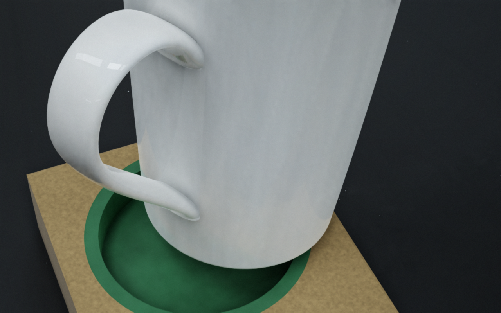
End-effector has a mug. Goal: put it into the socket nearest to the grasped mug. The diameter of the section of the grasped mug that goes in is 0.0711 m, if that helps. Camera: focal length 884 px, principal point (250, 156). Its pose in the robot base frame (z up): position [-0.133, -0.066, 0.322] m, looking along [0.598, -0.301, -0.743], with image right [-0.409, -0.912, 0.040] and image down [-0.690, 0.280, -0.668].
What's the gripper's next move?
Tilt the mug's upper end 3 degrees left and 5 degrees to the near side, pivoting on its bottom. Move the mug 1.4 cm left and 1.1 cm to the near side. Then slide it straight in.

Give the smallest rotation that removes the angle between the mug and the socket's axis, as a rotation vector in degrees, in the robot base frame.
[-4, -3, 0]

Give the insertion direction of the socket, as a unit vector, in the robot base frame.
[0.00, 0.00, -1.00]

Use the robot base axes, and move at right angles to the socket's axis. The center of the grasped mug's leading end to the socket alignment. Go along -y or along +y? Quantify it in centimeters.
1.7 cm +y
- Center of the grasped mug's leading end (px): (238, 197)
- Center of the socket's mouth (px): (198, 229)
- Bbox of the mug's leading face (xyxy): [143, 133, 332, 270]
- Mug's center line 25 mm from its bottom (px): (244, 147)
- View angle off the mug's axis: 44 degrees
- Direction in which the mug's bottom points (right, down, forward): [-0.09, 0.72, 0.69]
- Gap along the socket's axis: 0.6 cm
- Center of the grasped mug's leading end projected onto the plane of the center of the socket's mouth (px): (238, 206)
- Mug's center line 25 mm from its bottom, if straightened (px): (240, 151)
